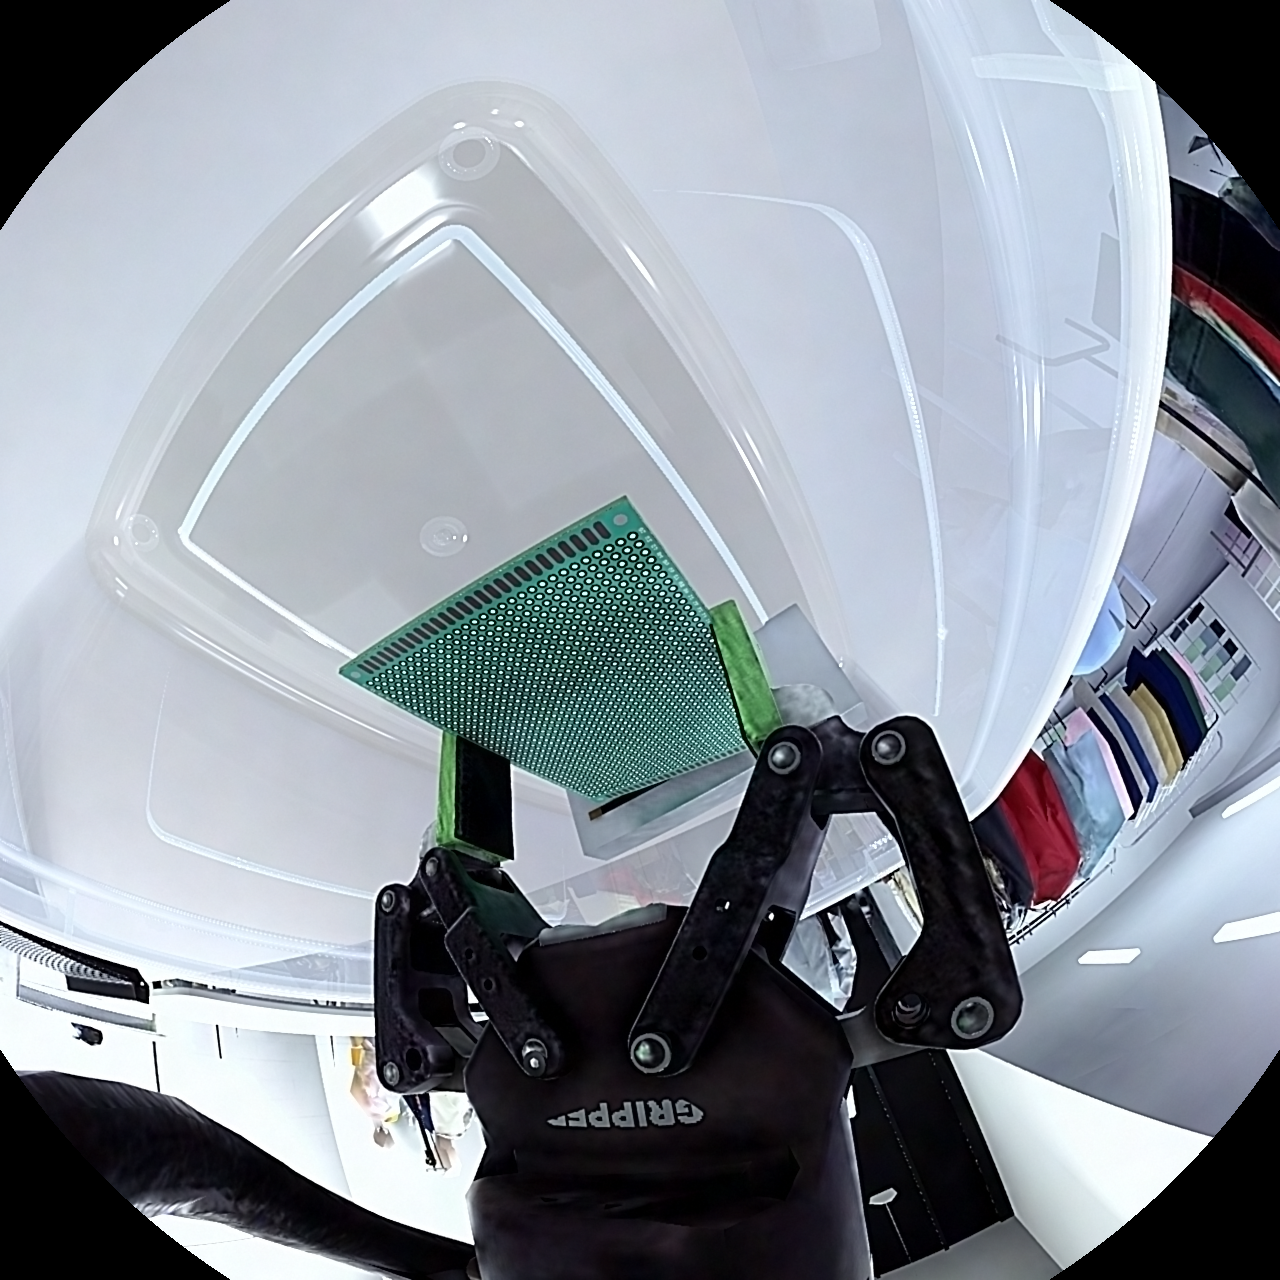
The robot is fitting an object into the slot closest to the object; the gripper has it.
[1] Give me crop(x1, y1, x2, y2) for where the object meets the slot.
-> crop(350, 420, 990, 1060)
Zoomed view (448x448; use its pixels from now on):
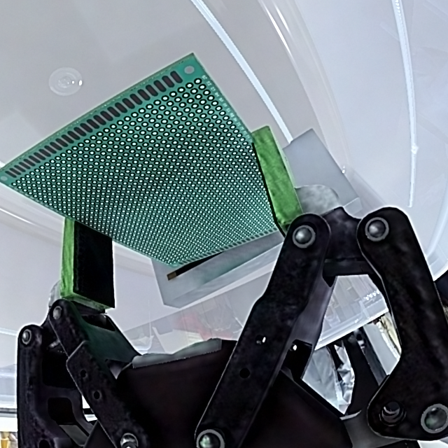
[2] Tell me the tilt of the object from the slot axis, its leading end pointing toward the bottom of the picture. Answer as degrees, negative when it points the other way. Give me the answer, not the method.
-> 0
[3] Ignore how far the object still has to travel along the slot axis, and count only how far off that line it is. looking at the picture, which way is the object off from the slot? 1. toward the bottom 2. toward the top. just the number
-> 1
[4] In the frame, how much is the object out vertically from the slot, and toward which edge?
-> 5 mm, toward the bottom edge
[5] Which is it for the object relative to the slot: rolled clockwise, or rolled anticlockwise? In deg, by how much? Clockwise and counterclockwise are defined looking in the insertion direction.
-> clockwise, 9°
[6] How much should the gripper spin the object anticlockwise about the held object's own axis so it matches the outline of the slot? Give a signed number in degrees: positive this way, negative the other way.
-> 9
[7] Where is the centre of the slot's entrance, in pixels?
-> [234, 242]
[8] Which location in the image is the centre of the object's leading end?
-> [237, 244]
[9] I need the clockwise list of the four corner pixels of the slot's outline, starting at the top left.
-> [175, 270], [296, 203], [299, 208], [176, 276]
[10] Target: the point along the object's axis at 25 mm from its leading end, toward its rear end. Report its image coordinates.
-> [216, 230]
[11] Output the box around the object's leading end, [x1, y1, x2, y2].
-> [173, 216, 307, 268]
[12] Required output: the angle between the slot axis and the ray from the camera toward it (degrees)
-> 29°
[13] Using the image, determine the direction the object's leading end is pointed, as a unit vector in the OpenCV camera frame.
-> [0.46, 0.47, 0.75]
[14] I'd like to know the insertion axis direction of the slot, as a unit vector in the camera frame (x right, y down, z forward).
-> [0.47, 0.46, 0.75]
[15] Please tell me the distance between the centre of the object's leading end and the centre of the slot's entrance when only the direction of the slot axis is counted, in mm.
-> 10 mm
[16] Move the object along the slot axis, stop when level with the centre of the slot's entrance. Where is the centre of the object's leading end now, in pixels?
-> [244, 249]
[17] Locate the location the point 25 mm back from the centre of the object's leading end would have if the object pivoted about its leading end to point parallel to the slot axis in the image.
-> [216, 231]
